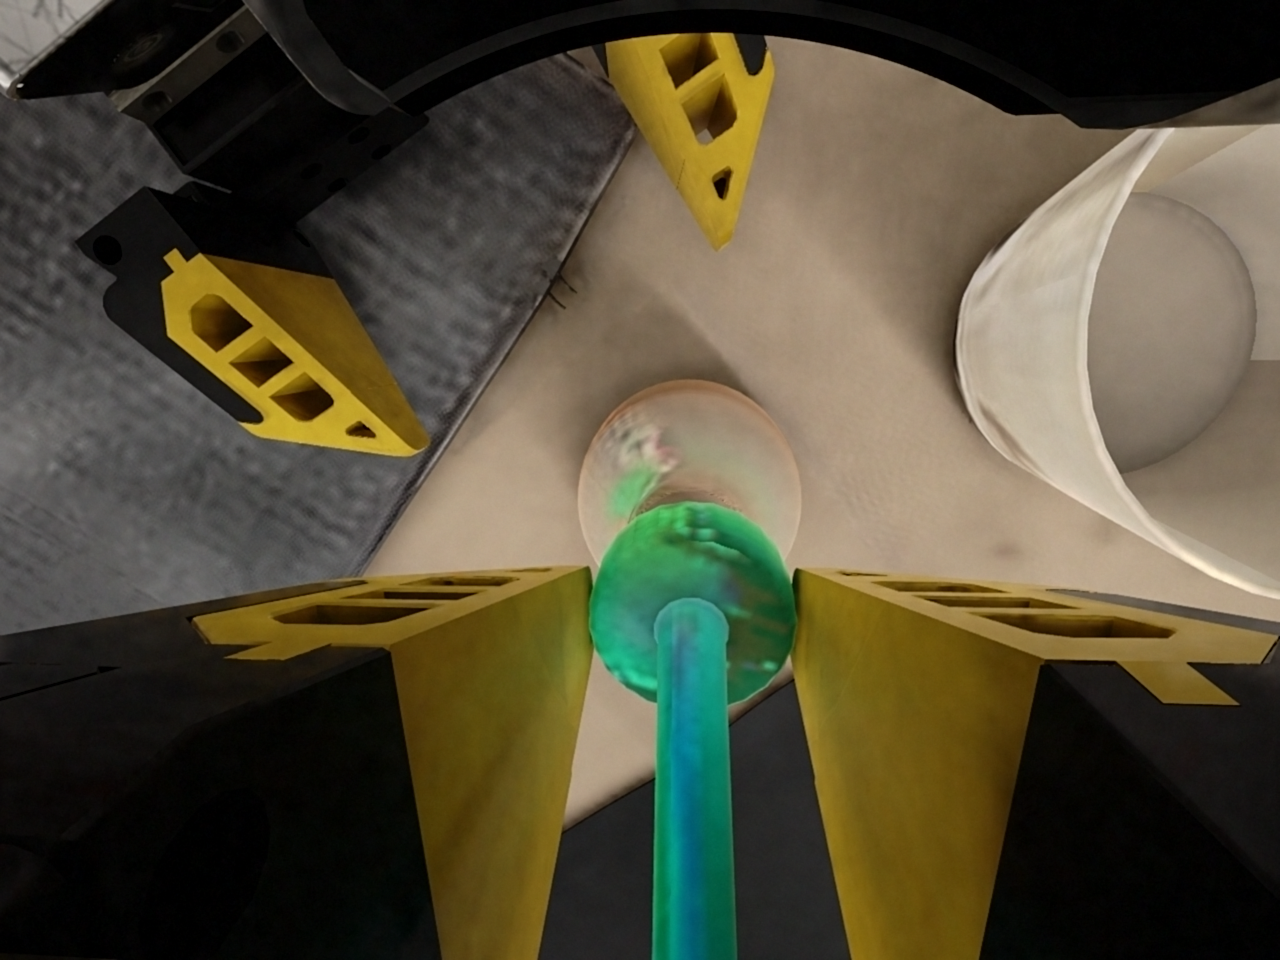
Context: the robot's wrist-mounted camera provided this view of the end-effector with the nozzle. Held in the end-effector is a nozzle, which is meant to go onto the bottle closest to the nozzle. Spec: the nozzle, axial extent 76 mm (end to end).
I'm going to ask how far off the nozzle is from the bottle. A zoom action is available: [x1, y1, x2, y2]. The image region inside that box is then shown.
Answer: [270, 190, 1040, 960]
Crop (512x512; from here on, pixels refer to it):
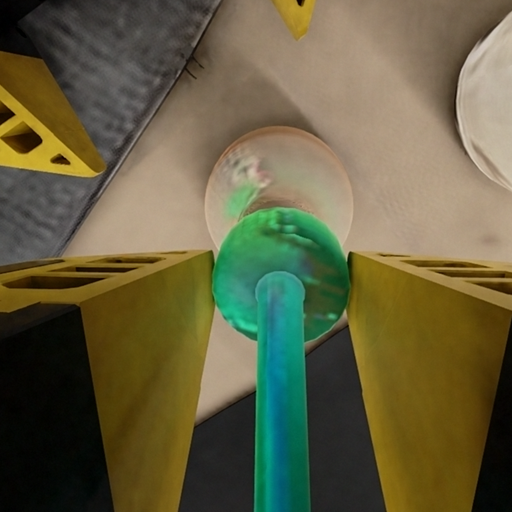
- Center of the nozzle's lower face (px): (280, 265)
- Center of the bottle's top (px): (278, 238)
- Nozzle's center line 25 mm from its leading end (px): (279, 326)
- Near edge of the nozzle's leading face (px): (278, 205)
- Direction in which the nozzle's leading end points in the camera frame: [0.09, -0.30, 0.95]
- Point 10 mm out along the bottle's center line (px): (279, 248)
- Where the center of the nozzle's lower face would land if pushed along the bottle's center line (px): (279, 238)
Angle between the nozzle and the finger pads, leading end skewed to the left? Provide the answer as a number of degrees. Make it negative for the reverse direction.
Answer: -1
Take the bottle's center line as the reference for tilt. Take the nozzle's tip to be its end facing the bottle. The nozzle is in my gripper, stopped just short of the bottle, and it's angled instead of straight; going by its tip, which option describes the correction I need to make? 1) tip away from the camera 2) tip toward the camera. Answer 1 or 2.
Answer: 1
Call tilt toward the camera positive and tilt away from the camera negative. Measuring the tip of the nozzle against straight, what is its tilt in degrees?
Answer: +8°
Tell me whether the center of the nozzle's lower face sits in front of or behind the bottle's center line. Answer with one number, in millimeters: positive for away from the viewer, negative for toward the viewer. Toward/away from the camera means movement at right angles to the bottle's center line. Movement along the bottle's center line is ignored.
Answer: 0
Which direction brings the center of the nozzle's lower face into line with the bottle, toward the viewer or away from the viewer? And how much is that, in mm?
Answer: 0 mm
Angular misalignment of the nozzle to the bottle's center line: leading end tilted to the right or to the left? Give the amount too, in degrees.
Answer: Right, 1°
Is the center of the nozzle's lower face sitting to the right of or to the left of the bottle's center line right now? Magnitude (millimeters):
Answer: 0 mm
